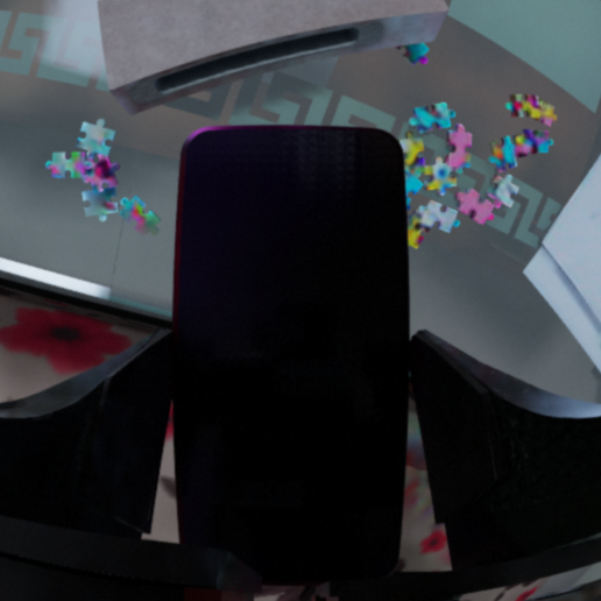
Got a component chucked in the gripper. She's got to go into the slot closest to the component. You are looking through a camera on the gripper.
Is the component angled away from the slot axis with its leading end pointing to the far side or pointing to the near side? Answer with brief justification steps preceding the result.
If it were straight, the component would be seen about 66° from end-on
It's seen about 63° from end-on
Its back end leans 66 - 63 = 3° to the near side, so its leading end points to the far side
Final answer: far side
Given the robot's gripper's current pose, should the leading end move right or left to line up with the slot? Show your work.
Leading end at [293, 127], slot at [258, 57]
Gap along the axis ≈ 35.5 mm
Pushed straight in, it lands at [268, 54]
Its miss has a component of 10.5 px right
Scale that way ≈ 2.51 px/mm
Offset = 10.5 / 2.51 = 4.2 mm
Final answer: left
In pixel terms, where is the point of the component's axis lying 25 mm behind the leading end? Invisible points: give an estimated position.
[292, 189]
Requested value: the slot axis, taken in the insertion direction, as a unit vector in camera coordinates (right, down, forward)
[-0.28, -0.96, 0.02]
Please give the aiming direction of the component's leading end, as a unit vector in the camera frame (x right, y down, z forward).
[0.01, -1.00, 0.04]
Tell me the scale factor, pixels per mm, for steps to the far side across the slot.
1.3
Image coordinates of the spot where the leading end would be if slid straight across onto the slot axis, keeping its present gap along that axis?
[282, 130]
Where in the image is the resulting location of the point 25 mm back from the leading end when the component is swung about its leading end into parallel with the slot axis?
[312, 187]
